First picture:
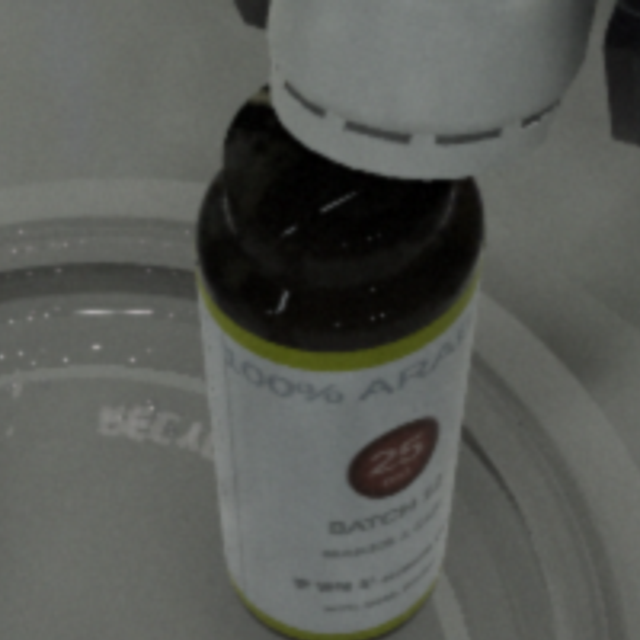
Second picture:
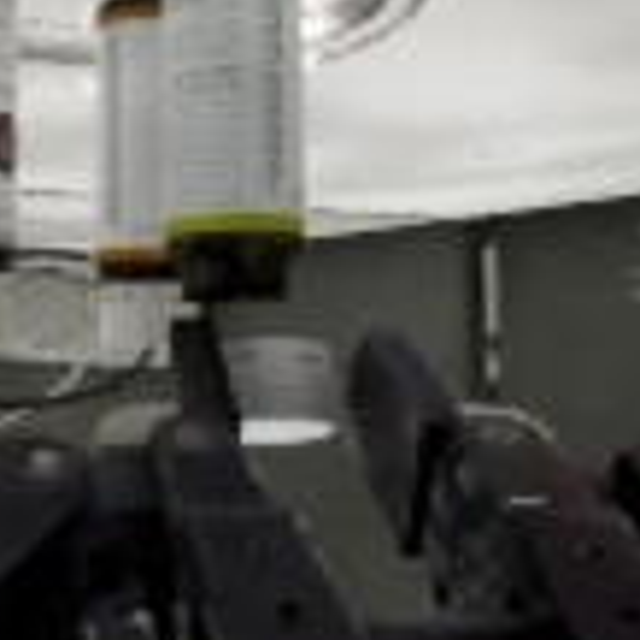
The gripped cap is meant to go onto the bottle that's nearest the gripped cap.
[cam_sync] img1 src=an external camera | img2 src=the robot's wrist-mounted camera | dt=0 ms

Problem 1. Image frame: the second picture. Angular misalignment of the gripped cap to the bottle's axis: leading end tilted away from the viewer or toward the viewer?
Away
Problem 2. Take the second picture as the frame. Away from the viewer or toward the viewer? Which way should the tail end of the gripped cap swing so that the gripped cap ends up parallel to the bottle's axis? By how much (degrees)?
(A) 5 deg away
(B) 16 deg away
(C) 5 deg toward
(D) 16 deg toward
B
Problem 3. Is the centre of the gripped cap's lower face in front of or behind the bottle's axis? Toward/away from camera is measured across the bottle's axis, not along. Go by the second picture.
Behind
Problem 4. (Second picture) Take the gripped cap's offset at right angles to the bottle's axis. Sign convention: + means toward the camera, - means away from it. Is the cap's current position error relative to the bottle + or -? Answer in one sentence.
The error is -.
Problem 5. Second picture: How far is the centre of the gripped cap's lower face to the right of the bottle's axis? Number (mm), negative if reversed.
6.0
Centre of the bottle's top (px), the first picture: [338, 146]
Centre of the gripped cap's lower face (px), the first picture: [411, 98]
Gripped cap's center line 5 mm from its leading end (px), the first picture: [423, 35]
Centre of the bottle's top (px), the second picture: [233, 301]
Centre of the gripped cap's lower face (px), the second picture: [269, 353]
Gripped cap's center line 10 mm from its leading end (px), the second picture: [272, 411]
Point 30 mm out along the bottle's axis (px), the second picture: [234, 478]
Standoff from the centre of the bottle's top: 8.9 mm
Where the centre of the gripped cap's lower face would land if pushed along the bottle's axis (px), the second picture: [269, 301]
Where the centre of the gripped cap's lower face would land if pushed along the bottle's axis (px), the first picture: [406, 179]
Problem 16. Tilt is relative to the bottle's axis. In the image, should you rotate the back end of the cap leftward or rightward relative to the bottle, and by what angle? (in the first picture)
Leftward, 6°
